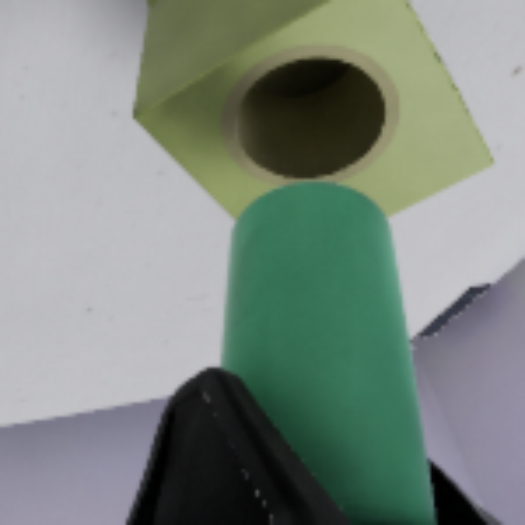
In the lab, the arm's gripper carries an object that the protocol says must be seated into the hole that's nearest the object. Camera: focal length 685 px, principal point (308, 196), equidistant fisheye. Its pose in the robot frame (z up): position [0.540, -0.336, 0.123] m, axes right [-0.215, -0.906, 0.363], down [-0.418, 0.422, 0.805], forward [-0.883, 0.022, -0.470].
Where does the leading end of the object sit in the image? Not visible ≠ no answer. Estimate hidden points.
(310, 239)

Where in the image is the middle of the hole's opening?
(311, 121)

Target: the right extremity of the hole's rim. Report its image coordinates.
(385, 108)

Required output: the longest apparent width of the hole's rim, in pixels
151 px

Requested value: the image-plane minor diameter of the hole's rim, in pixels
119 px

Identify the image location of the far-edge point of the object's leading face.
(321, 292)

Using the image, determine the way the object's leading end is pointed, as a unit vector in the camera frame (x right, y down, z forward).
[-0.02, -0.64, 0.77]

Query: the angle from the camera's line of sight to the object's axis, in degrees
44 degrees

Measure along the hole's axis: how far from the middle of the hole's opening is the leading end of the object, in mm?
31.4 mm

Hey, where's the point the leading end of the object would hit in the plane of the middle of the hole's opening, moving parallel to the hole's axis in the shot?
(293, 137)

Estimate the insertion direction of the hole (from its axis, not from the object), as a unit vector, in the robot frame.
[-0.33, -0.16, -0.93]

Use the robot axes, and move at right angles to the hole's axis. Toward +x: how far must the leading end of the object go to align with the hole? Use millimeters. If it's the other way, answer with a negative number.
2.6

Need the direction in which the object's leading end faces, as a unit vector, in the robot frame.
[-0.40, -0.23, -0.89]

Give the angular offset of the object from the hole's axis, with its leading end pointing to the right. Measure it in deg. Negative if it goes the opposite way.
5

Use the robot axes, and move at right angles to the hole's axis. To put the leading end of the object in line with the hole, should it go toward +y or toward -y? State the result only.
-y

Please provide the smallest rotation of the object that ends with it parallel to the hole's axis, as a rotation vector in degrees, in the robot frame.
[4, -4, -1]
